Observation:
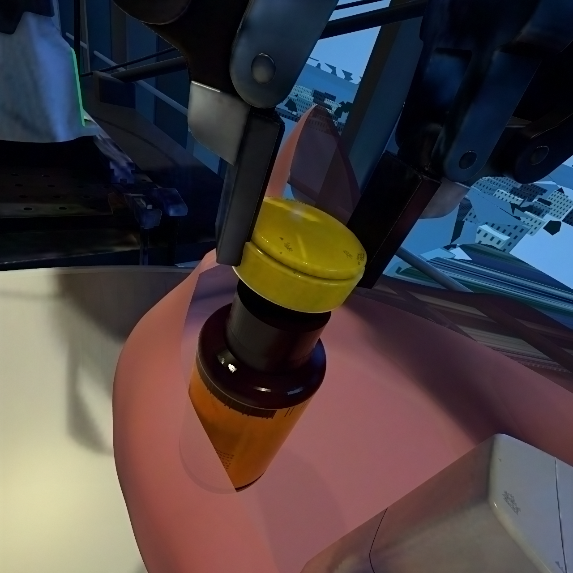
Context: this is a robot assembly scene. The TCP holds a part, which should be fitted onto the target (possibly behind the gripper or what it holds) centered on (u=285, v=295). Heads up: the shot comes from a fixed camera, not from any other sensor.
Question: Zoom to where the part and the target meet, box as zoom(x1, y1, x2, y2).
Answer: zoom(170, 190, 380, 400)
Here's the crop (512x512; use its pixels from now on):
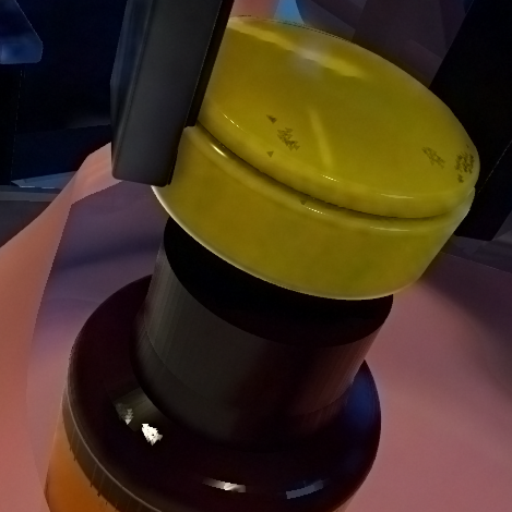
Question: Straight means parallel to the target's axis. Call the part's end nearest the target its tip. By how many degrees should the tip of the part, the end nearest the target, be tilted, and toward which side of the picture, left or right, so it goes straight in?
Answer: 3° to the right
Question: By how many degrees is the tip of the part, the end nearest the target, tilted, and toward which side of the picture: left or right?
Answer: 3° to the left
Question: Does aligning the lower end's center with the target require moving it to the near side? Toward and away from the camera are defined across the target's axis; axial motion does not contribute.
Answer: Yes
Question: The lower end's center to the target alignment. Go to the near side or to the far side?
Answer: Near side
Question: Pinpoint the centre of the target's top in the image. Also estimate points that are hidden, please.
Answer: [282, 257]
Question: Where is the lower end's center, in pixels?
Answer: [293, 189]
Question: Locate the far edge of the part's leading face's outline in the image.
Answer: [319, 126]
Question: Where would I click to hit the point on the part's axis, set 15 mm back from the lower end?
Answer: [338, 92]
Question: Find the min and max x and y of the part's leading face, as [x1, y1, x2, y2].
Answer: [143, 103, 431, 300]
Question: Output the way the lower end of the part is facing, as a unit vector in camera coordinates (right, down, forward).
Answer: [-0.35, 0.74, 0.57]
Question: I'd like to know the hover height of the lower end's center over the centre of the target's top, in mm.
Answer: 7.6 mm
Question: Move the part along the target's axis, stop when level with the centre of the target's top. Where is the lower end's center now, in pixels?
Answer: [276, 233]
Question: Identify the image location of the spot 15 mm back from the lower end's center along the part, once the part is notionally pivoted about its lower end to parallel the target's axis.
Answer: [332, 89]
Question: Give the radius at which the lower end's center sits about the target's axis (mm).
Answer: 5.1 mm
